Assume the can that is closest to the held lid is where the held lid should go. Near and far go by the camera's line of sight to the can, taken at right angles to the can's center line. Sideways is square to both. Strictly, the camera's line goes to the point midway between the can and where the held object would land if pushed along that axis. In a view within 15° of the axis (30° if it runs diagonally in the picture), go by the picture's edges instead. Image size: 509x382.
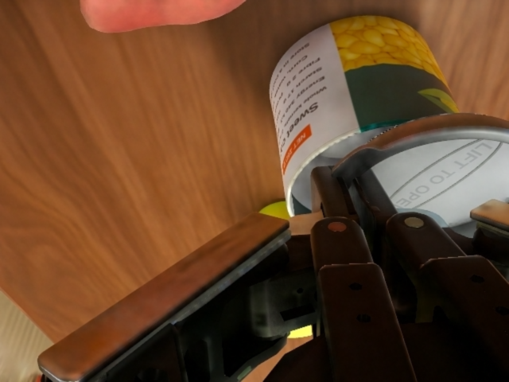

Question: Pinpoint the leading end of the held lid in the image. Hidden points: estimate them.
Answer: (435, 177)
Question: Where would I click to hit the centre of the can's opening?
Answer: (383, 191)
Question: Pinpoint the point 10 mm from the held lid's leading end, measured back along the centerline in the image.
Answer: (440, 203)
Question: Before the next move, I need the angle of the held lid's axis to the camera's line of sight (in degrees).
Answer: 54.0
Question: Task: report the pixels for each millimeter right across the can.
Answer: 3.1
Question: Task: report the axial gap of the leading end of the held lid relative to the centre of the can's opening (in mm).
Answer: 5.3
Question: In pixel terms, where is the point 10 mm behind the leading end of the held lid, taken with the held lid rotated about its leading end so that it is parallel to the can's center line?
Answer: (444, 202)
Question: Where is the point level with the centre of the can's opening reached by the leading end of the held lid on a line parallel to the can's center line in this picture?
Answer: (430, 165)
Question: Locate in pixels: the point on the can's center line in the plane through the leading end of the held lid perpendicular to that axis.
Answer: (387, 204)
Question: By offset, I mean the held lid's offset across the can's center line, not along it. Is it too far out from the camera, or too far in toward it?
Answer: Too far in toward the camera, 6.0 mm.
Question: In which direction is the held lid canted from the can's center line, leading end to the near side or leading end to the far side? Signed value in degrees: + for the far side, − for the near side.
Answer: -0.5
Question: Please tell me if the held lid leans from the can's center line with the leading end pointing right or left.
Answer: right
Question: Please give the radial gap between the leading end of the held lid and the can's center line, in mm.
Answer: 17.8
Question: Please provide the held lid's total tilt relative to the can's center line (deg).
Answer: 6.8
